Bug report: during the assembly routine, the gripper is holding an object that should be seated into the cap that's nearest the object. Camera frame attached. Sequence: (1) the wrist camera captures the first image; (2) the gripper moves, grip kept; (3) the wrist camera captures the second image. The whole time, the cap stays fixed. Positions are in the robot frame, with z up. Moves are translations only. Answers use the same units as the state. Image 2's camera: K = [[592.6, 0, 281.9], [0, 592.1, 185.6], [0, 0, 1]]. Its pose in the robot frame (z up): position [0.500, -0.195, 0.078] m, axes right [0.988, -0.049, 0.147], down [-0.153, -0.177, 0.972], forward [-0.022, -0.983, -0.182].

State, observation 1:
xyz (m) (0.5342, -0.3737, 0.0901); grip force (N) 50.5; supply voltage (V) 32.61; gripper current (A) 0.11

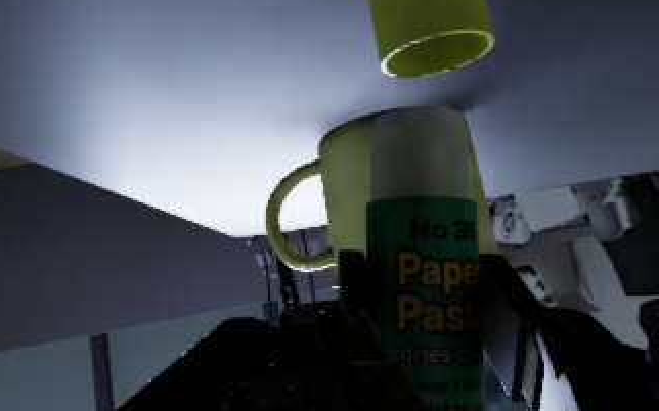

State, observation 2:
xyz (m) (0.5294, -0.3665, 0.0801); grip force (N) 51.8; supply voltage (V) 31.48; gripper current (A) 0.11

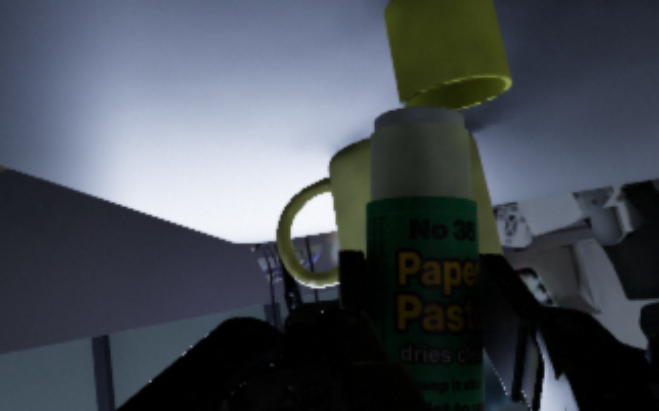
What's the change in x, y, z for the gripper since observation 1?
(-0.0048, 0.0072, -0.0100)
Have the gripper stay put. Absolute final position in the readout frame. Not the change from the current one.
(0.5294, -0.3665, 0.0801)
